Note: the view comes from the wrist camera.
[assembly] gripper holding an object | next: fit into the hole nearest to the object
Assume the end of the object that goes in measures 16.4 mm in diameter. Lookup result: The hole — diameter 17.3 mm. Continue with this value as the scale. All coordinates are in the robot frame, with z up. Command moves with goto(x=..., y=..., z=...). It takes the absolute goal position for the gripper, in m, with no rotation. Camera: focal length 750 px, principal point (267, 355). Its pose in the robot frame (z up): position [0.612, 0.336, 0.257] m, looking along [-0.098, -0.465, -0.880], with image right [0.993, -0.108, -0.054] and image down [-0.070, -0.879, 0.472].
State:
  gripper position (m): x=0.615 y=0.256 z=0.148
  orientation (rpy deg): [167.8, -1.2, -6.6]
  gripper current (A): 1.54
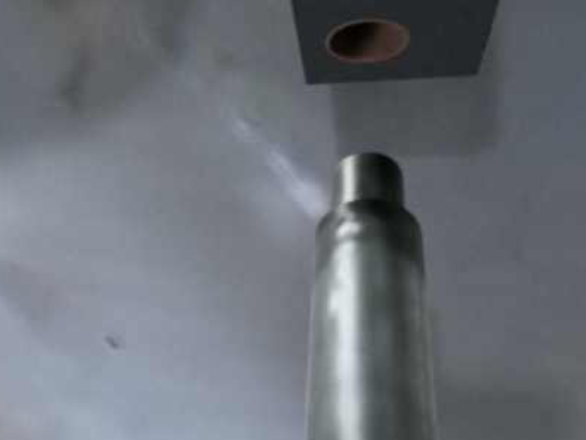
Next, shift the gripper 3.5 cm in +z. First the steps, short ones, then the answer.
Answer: Now at x=0.615 y=0.256 z=0.148
Move by x=0.000 y=0.000 z=0.035
x: 0.615 + 0.000 = 0.615
y: 0.256 + 0.000 = 0.256
z: 0.148 + 0.035 = 0.183
Answer: goto(x=0.615, y=0.256, z=0.183)
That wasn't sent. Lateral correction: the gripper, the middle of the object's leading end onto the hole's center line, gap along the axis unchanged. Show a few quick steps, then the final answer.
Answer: Now at x=0.615 y=0.256 z=0.148
Move by x=0.000 y=0.001 z=0.001
x: 0.615 + 0.000 = 0.615
y: 0.256 + 0.001 = 0.257
z: 0.148 + 0.001 = 0.149
Answer: goto(x=0.615, y=0.257, z=0.149)
